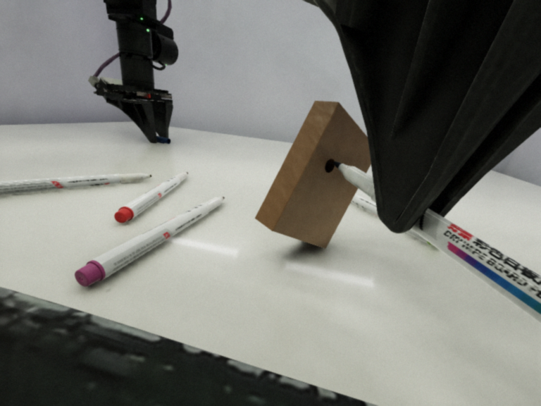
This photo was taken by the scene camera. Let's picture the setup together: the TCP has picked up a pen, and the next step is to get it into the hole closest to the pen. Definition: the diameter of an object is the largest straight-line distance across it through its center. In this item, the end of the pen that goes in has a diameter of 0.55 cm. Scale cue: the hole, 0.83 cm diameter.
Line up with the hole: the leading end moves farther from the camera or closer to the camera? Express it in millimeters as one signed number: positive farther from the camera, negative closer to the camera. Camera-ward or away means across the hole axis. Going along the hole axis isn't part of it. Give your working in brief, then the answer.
Leading end at (334, 162), hole at (329, 165)
Gap along the axis ≈ 1.1 mm
Pushed straight in, it lands at (332, 161)
Its miss has a component of 1.1 px farther from the camera
Scale that way ≈ 1.07 px/mm
Offset = 1.1 / 1.07 = 1.0 mm
Answer: -1.0
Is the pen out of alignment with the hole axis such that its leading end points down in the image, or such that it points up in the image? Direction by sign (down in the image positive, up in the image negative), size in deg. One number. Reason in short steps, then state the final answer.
Leading end at (334, 162)
50 mm back along its center line: (404, 208)
If it were straight, that would be at (424, 188)
The difference has a component of 25.0 px down in the image
At about 2.39 px/mm, that's 25.0 / 2.39 = 10.5 mm
Its rear end leans asin(10.5 / 50) = 12° that way, so its leading end points up in the image
Answer: -12
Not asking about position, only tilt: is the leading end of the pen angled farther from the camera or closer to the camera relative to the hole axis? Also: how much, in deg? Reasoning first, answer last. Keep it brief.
If it were straight, the pen would be seen about 52° from end-on
It's seen about 45° from end-on
Its rear end leans 52 - 45 = 7° closer to the camera, so its leading end points farther from the camera
Answer: farther, 7°
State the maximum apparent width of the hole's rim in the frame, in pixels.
15 px
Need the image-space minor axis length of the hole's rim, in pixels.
9 px
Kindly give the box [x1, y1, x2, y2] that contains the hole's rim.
[325, 158, 334, 172]
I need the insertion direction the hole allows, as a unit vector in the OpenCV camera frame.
[-0.58, -0.35, 0.73]
